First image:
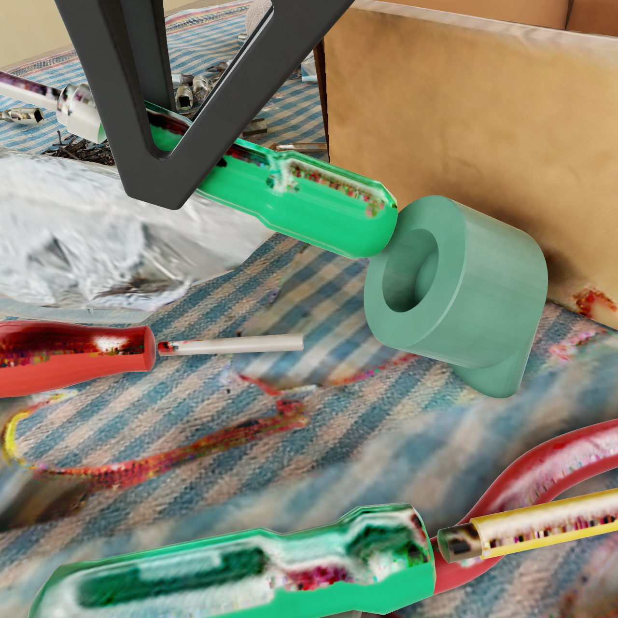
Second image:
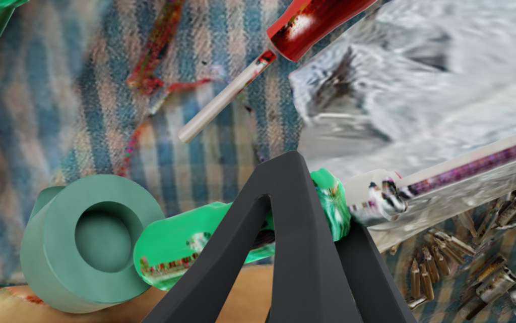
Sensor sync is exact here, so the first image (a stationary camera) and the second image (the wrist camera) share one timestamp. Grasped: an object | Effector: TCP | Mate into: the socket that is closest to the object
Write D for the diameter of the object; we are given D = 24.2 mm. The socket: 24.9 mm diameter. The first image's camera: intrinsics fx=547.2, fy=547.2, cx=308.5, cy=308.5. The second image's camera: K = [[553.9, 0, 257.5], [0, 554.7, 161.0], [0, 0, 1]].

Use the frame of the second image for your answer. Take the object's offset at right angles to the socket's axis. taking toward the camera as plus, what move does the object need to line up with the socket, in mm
+8.8 mm
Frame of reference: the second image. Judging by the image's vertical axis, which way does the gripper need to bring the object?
Up
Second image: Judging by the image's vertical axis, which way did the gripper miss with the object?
Down
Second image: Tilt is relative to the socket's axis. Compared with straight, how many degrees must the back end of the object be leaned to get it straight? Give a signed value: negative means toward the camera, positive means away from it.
-12°
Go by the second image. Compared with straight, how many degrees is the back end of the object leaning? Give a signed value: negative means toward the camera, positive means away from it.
+12°
